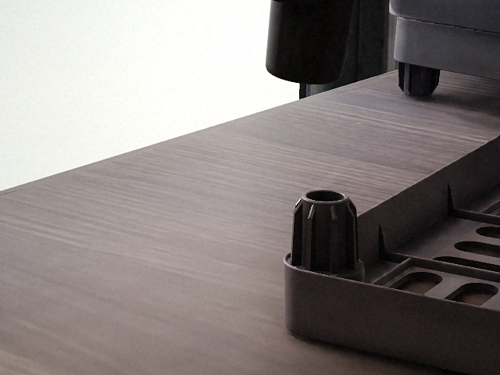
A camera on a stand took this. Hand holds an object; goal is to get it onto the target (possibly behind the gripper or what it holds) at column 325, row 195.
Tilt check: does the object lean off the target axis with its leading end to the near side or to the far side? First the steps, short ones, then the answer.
If it were straight, the object would be seen about 77° from end-on
It's seen about 75° from end-on
Its top leans 77 - 75 = 2° to the near side, so its leading end points to the far side
So: far side

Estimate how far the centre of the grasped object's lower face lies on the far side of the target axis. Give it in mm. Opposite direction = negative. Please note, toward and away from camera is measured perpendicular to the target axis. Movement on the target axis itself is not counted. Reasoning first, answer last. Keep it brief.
Leading end at (302, 74), target at (325, 195)
Gap along the axis ≈ 35.7 mm
Pushed straight on, it lands at (299, 191)
Its miss has a component of 3.5 px to the far side
Scale that way ≈ 0.98 px/mm
Offset = 3.5 / 0.98 = 3.6 mm
So: +3.6
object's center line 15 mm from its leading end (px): (309, 24)
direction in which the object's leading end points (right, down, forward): [-0.11, 0.94, 0.33]
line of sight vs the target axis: 73°
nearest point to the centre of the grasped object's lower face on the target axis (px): (329, 77)
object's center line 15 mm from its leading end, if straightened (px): (304, 23)
